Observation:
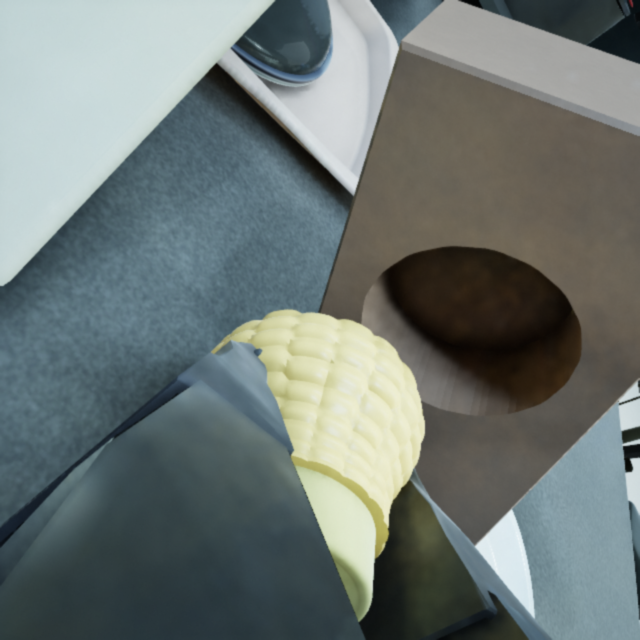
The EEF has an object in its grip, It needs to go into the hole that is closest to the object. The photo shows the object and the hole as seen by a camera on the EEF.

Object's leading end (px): (311, 396)
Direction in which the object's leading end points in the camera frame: [0.14, -0.56, 0.82]
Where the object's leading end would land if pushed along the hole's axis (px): (347, 325)
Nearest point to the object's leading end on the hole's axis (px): (443, 418)
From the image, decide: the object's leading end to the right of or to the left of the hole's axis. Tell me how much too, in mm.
Left, 22.3 mm
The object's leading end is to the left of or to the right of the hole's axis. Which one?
Left
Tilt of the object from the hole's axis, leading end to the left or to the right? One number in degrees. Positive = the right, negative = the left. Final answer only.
-11.5
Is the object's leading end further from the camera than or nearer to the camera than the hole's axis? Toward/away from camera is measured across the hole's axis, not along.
Further
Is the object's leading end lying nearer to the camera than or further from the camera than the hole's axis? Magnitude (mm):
Further, 7.7 mm
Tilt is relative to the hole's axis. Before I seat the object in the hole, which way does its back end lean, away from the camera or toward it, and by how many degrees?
Toward the camera, by 7.3 degrees.
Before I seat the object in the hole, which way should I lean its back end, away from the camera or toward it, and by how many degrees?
Away from the camera, by 7.3 degrees.
